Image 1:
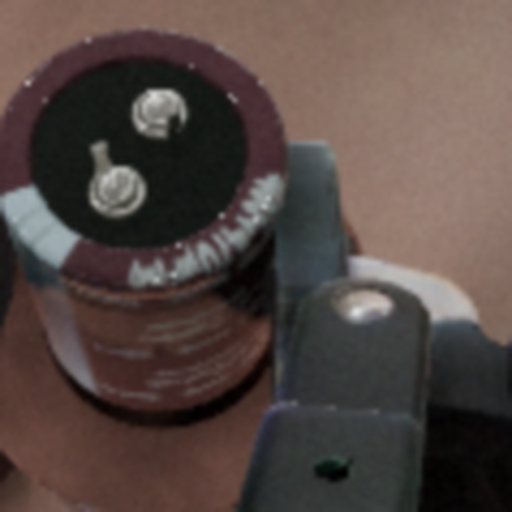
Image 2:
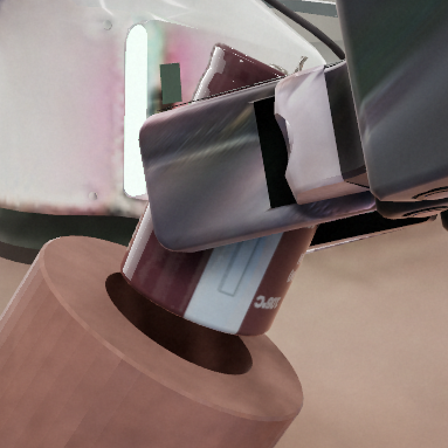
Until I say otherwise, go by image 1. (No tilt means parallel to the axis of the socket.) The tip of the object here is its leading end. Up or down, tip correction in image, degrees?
Up 9.5°
